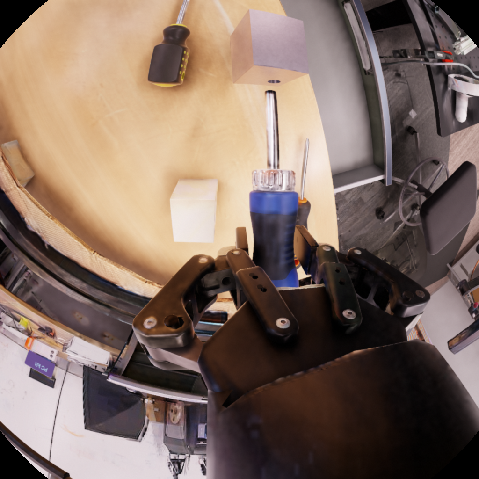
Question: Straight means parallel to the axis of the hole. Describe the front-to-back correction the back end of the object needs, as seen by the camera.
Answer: Leaning away from the camera
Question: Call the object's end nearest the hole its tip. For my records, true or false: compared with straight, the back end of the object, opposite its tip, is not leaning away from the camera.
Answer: True
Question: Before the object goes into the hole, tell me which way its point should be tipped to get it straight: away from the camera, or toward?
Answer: Toward
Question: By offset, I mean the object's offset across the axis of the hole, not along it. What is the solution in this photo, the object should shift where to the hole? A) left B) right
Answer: B
